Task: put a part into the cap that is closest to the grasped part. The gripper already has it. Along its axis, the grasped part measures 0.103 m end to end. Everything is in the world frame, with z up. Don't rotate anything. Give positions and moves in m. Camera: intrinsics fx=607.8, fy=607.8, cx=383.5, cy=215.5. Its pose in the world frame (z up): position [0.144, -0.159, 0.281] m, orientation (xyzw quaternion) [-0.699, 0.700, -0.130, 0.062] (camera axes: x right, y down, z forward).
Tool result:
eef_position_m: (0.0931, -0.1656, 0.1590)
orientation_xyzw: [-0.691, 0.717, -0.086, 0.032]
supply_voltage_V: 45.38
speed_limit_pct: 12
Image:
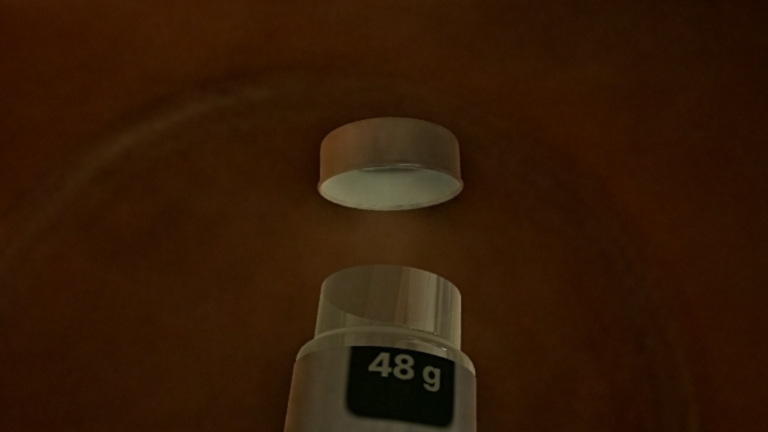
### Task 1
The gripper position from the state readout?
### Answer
(0.0931, -0.1656, 0.1590)

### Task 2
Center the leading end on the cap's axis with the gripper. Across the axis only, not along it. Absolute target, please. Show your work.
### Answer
Now at (0.0931, -0.1656, 0.1590)
Move by (0.0000, -0.0010, -0.0058)
x: 0.0931 + 0.0000 = 0.0931
y: -0.1656 - 0.0010 = -0.1666
z: 0.1590 - 0.0058 = 0.1532
Answer: (0.0931, -0.1666, 0.1532)

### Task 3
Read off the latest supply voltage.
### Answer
45.38 V
